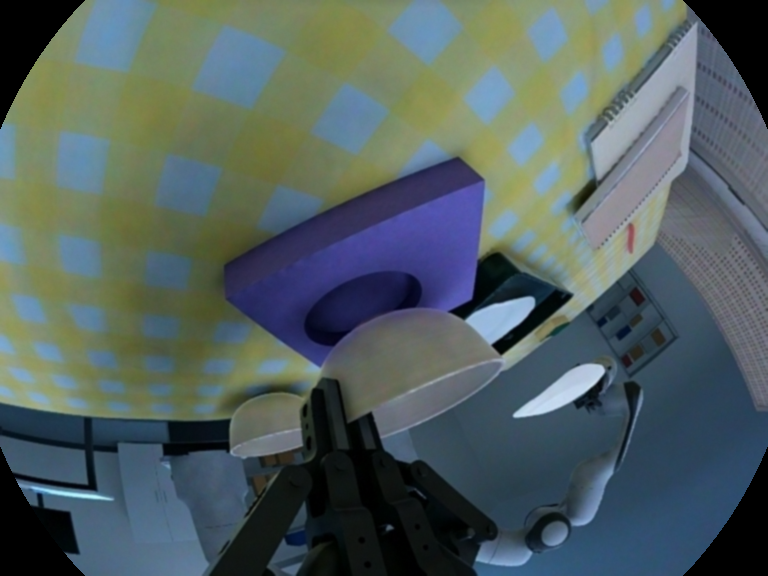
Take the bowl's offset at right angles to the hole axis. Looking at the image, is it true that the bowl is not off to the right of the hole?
No
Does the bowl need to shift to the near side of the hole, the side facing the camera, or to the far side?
near
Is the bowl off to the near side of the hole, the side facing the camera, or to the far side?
far
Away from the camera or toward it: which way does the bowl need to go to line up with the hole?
toward
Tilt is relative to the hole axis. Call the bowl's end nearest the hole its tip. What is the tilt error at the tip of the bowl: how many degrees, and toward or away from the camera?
2° away from the camera
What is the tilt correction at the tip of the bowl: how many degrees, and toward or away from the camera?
2° toward the camera
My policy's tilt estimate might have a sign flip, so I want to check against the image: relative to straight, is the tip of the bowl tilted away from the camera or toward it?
The tip is tilted away from the camera.
